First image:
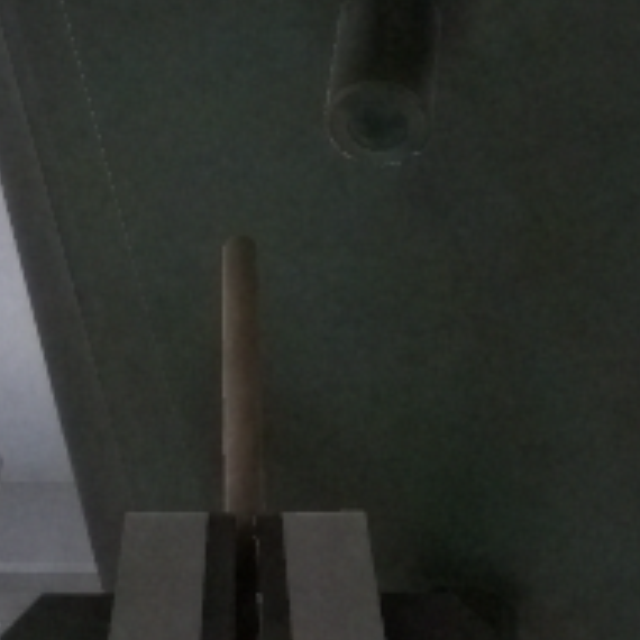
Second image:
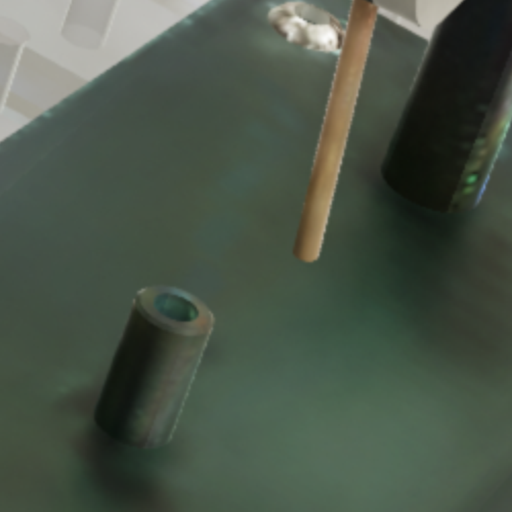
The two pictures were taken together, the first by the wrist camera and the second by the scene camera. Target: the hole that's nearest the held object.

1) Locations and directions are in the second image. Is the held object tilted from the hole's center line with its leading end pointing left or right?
Right
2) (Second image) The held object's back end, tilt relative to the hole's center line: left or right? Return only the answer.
Left
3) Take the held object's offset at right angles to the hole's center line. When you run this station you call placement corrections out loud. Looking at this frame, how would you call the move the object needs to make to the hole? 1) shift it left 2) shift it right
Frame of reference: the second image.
1
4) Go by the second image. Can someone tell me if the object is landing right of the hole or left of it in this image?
It's landing right of it.
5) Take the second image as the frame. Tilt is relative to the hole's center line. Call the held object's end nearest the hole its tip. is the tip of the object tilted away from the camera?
no
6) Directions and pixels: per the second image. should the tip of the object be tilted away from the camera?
yes
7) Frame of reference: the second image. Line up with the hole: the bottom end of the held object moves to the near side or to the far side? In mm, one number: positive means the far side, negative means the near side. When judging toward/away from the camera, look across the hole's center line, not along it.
0.4
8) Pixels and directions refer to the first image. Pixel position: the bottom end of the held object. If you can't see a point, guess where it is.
[240, 246]
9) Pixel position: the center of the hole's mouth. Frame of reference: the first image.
[377, 126]
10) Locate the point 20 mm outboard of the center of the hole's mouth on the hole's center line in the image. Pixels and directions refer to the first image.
[357, 306]
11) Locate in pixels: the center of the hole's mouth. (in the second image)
[175, 307]
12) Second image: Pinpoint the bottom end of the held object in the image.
[304, 256]
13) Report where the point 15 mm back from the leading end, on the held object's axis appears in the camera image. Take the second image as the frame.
[338, 115]
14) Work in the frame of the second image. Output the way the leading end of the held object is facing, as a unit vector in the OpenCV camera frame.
[-0.22, 0.86, 0.47]
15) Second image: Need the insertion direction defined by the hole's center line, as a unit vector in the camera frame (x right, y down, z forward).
[-0.32, 0.80, 0.51]
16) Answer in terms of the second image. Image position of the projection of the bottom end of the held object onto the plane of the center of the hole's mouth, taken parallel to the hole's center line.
[270, 345]
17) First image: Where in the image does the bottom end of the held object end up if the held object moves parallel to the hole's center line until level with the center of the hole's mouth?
[256, 157]
